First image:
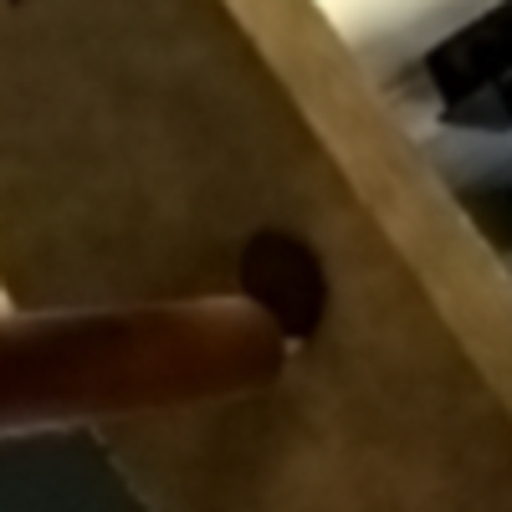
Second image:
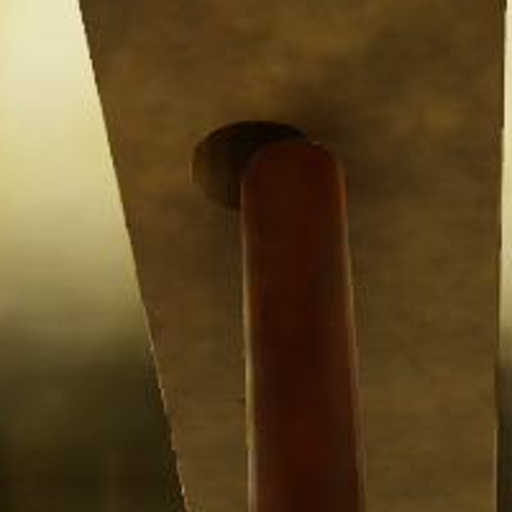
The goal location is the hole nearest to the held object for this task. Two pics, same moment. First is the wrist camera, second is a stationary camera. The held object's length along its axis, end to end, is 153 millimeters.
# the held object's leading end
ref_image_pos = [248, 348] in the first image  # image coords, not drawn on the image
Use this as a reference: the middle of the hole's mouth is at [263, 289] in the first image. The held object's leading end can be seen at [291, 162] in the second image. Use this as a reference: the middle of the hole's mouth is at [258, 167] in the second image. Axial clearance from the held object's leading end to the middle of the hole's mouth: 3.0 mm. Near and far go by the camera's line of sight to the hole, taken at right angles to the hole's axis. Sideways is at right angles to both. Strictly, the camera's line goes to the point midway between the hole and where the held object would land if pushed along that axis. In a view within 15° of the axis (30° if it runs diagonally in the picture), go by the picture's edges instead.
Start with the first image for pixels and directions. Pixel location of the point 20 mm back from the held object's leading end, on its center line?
[147, 362]
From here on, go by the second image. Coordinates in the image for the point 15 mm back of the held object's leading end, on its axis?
[299, 315]
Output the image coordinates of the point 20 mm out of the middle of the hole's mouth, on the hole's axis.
[253, 355]
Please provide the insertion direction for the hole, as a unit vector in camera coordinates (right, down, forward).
[-0.14, -0.69, 0.71]
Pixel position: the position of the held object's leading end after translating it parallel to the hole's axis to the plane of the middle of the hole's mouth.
[292, 136]
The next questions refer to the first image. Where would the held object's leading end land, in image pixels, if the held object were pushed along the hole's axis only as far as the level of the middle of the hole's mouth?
[259, 343]
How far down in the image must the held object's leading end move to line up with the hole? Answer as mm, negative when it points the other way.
-4.5
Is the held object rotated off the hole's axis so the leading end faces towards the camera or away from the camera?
Towards
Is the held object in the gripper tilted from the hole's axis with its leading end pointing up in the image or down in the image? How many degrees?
6 degrees down
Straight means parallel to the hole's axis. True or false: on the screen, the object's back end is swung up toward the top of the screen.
True
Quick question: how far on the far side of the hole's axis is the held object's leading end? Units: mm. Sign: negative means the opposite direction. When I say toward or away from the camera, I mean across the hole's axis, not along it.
2.2
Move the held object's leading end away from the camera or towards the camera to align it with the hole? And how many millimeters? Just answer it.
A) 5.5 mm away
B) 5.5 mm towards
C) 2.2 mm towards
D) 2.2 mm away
C
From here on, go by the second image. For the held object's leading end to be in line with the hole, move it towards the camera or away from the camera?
Away
